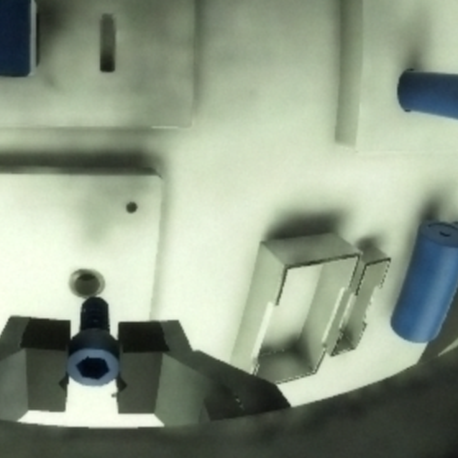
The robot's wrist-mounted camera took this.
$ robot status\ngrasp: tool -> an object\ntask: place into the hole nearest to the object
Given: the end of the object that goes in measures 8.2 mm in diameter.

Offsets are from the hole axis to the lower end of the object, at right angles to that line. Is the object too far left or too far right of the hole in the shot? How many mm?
Right, 1.9 mm
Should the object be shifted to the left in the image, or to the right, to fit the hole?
It should be shifted to the left.
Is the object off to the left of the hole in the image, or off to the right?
It's off to the right.
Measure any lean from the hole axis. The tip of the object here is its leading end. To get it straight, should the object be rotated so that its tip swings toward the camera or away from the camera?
Toward the camera
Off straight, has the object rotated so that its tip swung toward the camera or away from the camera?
Away from the camera
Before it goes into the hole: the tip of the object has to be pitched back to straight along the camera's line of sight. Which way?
Toward the lens
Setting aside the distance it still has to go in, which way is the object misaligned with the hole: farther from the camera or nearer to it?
Nearer
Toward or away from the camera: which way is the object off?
Toward the camera
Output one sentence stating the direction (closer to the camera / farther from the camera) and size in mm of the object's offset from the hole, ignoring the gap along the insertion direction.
The object is 4.2 mm closer to the camera.
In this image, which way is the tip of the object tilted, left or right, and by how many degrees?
Right, 4 degrees
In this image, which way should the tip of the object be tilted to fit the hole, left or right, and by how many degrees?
Left, 4 degrees
